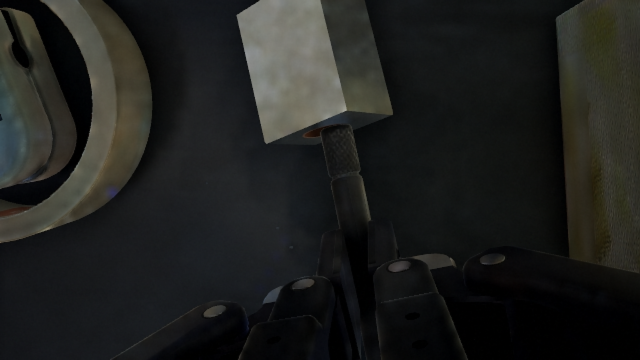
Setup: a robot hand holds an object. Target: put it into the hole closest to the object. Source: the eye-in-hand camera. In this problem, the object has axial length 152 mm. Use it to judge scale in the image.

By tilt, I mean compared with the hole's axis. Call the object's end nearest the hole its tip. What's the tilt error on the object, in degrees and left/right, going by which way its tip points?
2° right

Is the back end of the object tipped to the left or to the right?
left

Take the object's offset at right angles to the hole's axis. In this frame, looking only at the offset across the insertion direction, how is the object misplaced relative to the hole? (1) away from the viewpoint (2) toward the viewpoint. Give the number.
2
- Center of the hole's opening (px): x=326, y=130
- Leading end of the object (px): x=335, y=127
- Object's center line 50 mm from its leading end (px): x=371, y=301
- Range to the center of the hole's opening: 18.0 cm
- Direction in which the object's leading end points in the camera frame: [-0.20, -0.98, 0.07]
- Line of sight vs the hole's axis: 78 degrees
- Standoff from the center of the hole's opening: 1.3 mm
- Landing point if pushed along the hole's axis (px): x=334, y=122
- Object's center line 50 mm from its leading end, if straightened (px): x=377, y=301
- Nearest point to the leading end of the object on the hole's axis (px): x=327, y=135
